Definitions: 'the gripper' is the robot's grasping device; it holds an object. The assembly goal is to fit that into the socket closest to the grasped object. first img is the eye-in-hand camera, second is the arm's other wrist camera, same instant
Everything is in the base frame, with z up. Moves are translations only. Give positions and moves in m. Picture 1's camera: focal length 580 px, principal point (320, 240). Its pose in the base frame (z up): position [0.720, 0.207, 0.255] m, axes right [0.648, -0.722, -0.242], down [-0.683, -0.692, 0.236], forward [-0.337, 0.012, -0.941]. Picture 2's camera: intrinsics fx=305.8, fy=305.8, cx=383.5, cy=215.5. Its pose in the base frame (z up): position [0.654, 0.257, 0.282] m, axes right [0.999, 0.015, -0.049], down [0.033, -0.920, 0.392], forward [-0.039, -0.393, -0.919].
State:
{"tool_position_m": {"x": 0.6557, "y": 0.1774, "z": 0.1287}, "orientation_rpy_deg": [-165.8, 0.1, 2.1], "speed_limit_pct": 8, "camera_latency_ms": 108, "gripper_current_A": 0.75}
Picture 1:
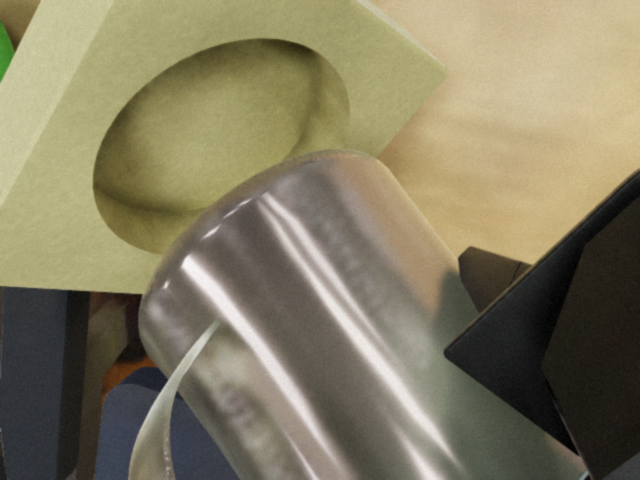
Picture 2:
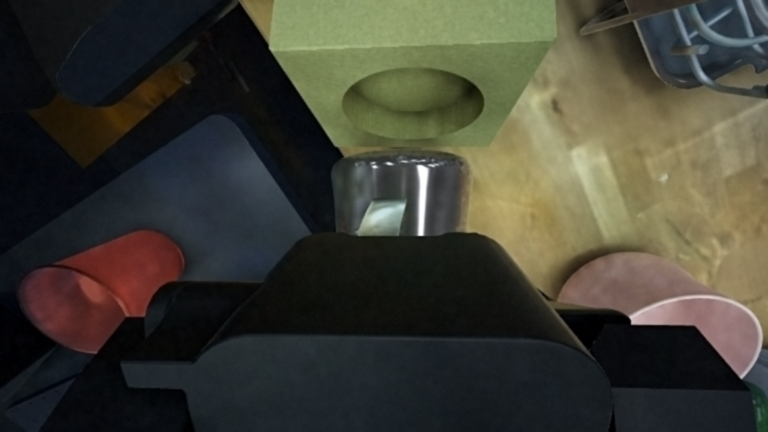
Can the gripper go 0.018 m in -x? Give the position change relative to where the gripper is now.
{"x": -0.0180, "y": 0.0000, "z": 0.0000}

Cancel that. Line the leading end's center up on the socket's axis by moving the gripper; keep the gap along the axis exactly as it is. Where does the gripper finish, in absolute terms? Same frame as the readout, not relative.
{"x": 0.6606, "y": 0.1758, "z": 0.1262}
